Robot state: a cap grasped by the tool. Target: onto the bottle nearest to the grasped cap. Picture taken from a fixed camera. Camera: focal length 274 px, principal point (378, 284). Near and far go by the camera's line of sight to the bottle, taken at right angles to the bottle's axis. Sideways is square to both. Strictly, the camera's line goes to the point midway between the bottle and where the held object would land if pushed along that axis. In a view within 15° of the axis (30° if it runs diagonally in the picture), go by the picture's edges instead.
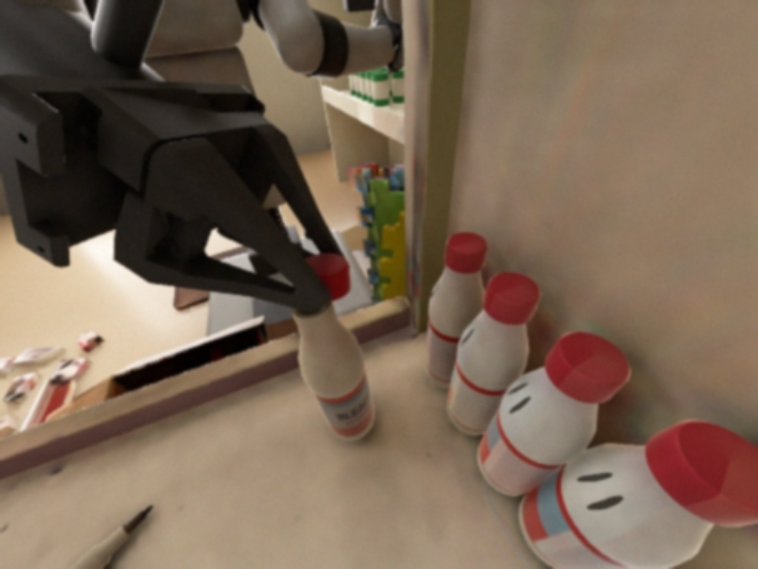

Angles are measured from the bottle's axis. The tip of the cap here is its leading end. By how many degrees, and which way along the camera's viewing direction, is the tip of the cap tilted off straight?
6° toward the camera
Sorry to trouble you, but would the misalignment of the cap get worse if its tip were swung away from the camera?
No
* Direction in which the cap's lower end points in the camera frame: [-0.01, 0.82, 0.57]
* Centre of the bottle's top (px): (310, 302)
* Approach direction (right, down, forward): [0.08, 0.73, 0.68]
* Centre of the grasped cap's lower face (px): (326, 287)
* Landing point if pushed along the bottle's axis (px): (328, 291)
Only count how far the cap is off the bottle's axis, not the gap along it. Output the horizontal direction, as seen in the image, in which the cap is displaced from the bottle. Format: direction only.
right
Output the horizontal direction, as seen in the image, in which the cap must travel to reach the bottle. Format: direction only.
left
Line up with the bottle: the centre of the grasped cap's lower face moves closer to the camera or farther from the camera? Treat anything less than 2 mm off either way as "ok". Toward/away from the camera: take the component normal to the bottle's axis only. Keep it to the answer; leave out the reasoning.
Closer
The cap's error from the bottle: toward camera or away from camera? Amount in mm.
Away from camera, 4 mm.
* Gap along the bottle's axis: 3 mm
